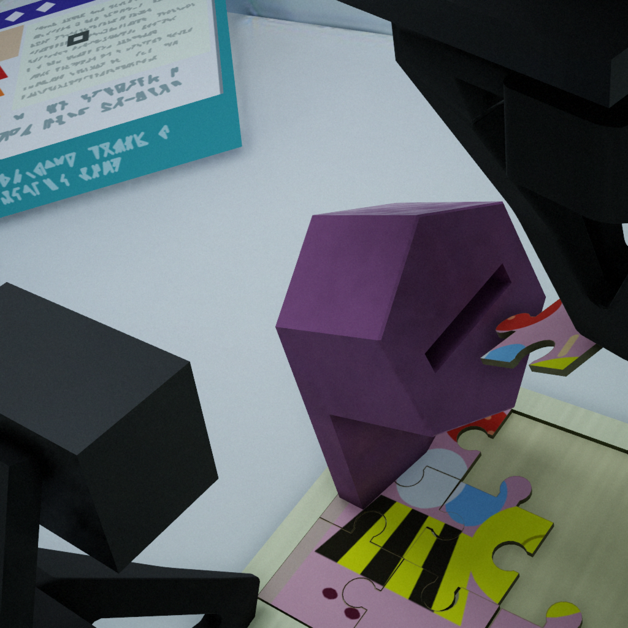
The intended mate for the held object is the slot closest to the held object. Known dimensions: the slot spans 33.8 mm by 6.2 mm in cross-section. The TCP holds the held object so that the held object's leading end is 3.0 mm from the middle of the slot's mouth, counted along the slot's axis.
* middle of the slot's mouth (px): [469, 316]
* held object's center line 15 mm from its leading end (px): [541, 328]
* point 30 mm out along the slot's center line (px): [574, 327]
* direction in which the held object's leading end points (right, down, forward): [-0.43, -0.03, 0.90]
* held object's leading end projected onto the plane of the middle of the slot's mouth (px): [493, 324]
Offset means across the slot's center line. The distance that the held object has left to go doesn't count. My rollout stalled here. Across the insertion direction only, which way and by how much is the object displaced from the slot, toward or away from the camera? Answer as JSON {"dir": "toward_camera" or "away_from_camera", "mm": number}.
{"dir": "away_from_camera", "mm": 9.0}
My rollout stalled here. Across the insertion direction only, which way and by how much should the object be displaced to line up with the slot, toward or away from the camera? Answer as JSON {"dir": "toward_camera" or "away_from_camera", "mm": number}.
{"dir": "toward_camera", "mm": 9.0}
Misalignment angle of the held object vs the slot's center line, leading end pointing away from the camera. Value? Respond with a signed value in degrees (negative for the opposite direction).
+15
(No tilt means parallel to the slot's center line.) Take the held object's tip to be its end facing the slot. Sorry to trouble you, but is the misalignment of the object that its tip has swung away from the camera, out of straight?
Yes
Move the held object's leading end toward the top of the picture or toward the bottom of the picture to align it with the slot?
up
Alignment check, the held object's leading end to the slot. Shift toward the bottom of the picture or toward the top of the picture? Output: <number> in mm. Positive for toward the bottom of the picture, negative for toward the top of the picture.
-1.2
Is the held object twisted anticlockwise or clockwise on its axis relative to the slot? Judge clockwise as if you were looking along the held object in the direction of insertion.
clockwise
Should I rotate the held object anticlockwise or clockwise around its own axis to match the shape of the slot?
anticlockwise
